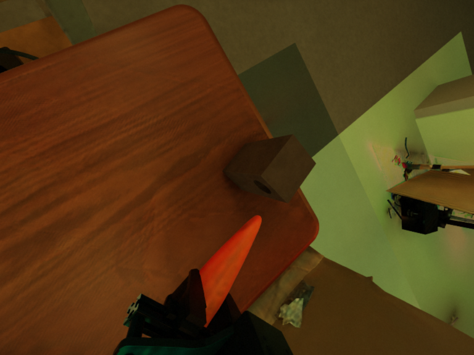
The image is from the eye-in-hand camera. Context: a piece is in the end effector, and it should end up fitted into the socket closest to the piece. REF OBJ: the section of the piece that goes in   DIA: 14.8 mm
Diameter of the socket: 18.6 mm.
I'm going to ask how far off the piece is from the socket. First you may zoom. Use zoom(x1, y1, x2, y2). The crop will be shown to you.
zoom(200, 180, 340, 320)
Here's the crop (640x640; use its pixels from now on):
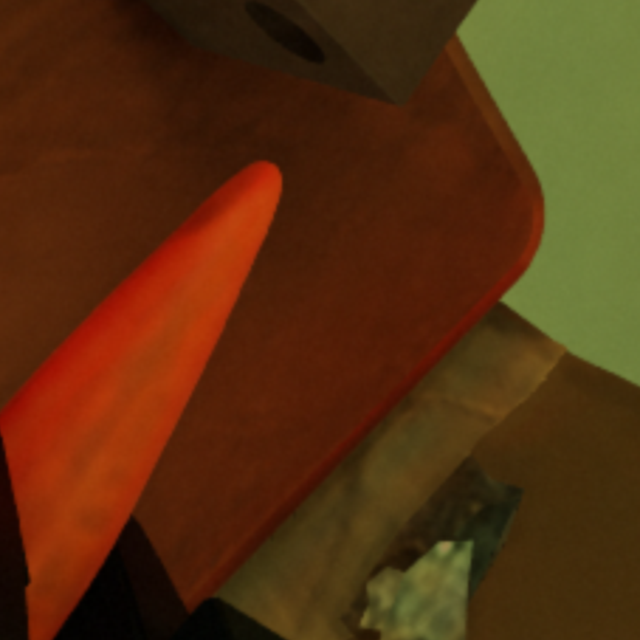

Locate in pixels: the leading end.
(274, 164)

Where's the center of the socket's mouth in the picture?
(284, 32)

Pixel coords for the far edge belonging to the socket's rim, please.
(278, 43)

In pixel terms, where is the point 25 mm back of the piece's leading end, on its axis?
(190, 280)

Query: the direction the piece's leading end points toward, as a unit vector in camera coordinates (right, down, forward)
[0.61, -0.76, 0.24]

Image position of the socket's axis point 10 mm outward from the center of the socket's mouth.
(252, 73)

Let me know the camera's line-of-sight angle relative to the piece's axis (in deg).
81

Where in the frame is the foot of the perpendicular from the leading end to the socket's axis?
(216, 121)

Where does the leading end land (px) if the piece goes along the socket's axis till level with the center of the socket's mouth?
(341, 73)

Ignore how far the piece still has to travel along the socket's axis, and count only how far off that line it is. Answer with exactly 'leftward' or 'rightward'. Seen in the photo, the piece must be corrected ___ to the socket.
leftward

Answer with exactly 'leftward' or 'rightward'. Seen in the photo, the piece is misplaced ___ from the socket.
rightward

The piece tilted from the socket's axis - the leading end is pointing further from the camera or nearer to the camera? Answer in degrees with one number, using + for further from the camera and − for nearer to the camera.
1

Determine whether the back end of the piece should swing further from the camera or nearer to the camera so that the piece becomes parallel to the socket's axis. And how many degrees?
1° further

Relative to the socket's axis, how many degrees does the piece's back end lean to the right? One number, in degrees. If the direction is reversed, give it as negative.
0

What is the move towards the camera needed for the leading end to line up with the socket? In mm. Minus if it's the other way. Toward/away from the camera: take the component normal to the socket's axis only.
-0.8
